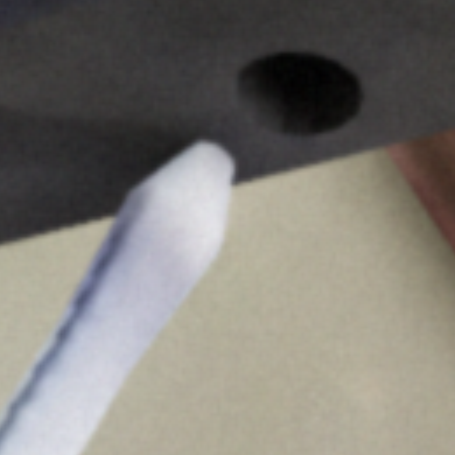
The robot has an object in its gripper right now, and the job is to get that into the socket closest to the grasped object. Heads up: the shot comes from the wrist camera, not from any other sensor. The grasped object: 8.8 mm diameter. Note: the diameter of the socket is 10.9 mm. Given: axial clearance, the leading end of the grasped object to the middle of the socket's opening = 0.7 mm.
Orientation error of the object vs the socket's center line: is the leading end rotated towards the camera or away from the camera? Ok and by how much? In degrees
6° away
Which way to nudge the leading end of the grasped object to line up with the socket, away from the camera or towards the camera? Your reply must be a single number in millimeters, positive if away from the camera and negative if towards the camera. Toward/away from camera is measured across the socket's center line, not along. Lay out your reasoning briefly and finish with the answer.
Leading end at [212, 159], socket at [296, 94]
Gap along the axis ≈ 0.7 mm
Pushed straight in, it lands at [212, 152]
Its miss has a component of 63.4 px away from the camera
Scale that way ≈ 7.45 px/mm
Offset = 63.4 / 7.45 = 8.5 mm
Answer: -8.5
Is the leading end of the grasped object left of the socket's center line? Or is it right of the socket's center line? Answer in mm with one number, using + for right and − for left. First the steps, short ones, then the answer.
Leading end at [212, 159], socket at [296, 94]
Gap along the axis ≈ 0.7 mm
Pushed straight in, it lands at [212, 152]
Its miss has a component of 79.6 px left
Scale that way ≈ 12.21 px/mm
Offset = 79.6 / 12.21 = 6.5 mm
Answer: -6.5
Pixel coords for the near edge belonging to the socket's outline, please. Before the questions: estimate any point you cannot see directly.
[300, 52]
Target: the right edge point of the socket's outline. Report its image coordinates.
[364, 99]
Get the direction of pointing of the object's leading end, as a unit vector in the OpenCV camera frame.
[0.45, -0.67, 0.59]
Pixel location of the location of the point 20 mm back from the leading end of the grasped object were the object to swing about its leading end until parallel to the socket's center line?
[196, 360]
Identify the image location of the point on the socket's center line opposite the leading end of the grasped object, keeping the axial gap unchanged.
[296, 101]
